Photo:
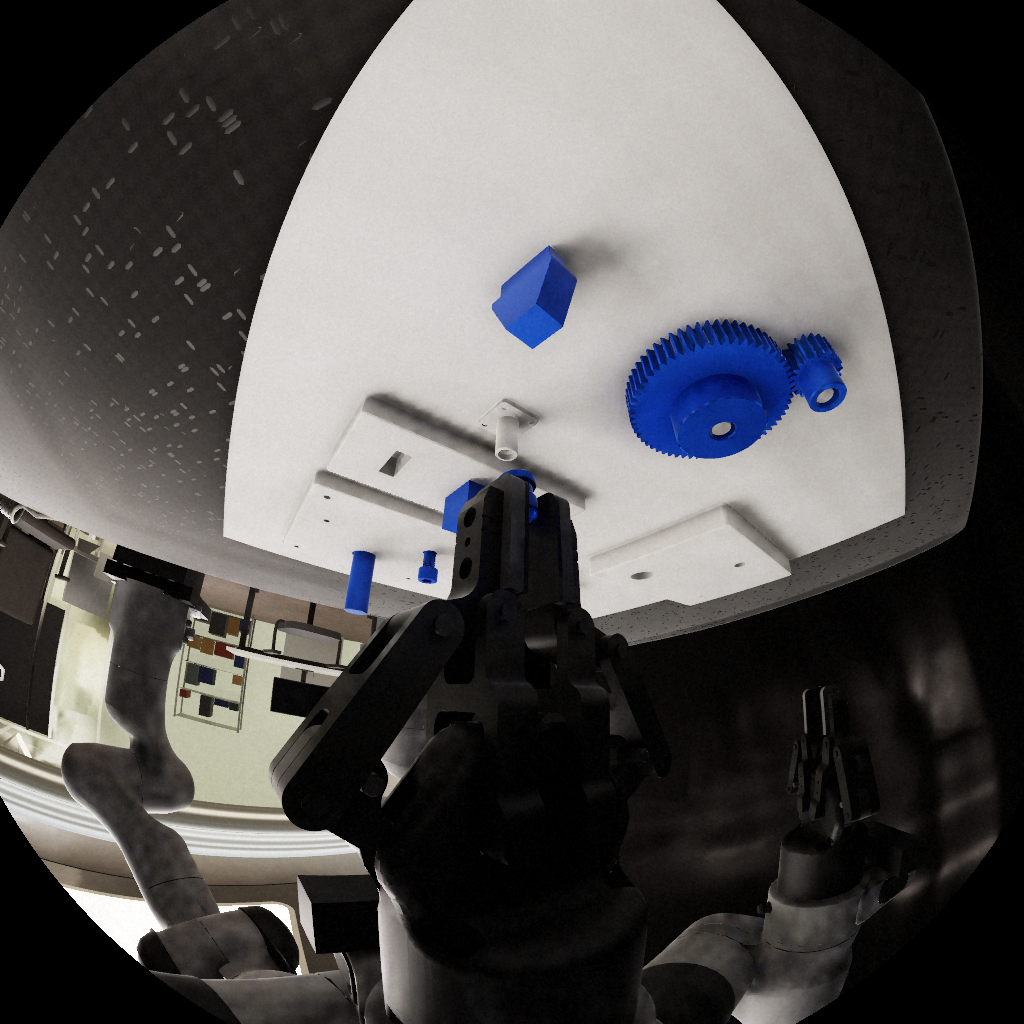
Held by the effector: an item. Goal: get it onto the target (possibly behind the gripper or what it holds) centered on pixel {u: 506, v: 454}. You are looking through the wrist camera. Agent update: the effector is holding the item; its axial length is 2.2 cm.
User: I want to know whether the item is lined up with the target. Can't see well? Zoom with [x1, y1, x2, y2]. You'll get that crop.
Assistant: [480, 420, 580, 520]
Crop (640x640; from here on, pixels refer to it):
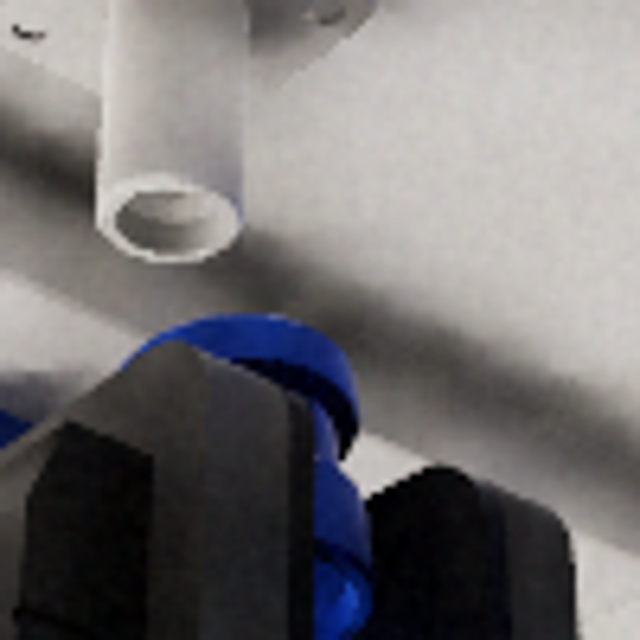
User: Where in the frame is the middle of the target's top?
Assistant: (170, 222)
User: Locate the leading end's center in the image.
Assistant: (231, 390)
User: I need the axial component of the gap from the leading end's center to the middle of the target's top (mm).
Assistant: 10.1
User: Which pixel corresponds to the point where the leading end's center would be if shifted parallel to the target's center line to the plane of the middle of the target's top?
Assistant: (233, 240)
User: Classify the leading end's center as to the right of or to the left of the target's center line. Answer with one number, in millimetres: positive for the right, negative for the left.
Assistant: +3.6
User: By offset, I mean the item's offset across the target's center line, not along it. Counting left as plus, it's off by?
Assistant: -3.6 mm
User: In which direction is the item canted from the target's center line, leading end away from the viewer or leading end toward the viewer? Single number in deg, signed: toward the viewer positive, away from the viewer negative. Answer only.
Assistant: -7.3
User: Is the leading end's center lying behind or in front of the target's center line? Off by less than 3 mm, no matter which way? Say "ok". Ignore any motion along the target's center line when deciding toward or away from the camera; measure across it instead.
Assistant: ok
